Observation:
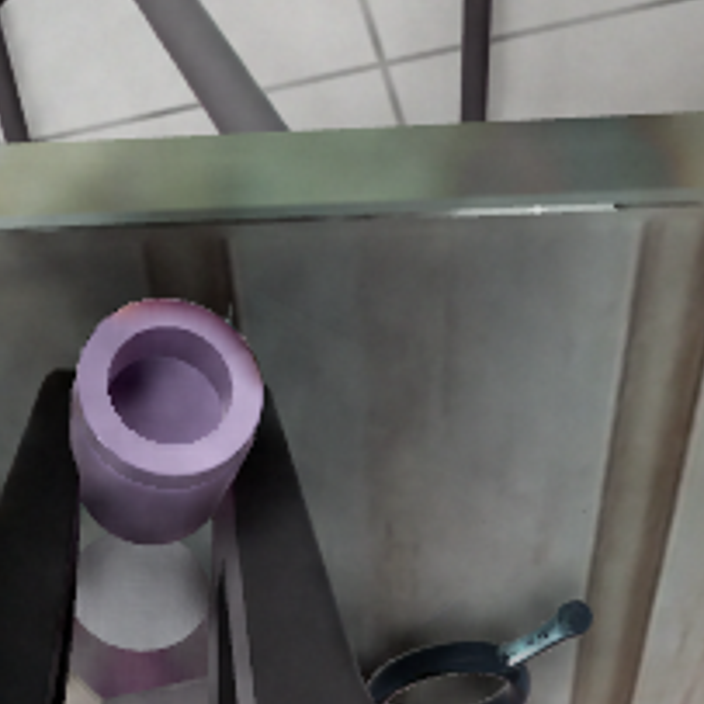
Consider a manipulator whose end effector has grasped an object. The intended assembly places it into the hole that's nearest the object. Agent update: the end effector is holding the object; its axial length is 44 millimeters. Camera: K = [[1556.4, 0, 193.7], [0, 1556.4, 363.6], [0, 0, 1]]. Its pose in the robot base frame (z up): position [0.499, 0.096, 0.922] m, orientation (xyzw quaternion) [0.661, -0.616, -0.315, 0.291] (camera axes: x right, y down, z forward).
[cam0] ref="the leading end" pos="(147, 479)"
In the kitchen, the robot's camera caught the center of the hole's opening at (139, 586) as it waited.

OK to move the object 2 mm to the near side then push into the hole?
Not yet. Tilt the object's back end 26 degrees to the far side, pivoting on its leading end. Then make that move, and guide it straight in.
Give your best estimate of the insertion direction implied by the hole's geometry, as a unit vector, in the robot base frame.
[-1.00, 0.02, 0.00]
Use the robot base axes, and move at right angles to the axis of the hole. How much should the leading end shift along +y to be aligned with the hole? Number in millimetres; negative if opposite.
0
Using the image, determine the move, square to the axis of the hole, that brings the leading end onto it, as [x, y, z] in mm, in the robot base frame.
[0.0, 0.1, 1.5]
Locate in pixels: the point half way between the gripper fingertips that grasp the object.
(154, 403)
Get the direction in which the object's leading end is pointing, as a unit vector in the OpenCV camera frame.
[-0.06, 0.22, 0.97]
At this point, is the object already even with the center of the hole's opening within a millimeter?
No
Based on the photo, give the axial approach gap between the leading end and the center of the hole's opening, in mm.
17 mm
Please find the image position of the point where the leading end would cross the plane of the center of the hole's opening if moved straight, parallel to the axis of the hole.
(140, 574)
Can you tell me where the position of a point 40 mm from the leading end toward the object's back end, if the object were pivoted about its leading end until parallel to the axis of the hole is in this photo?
(170, 179)
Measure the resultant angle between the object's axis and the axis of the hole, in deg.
26 degrees
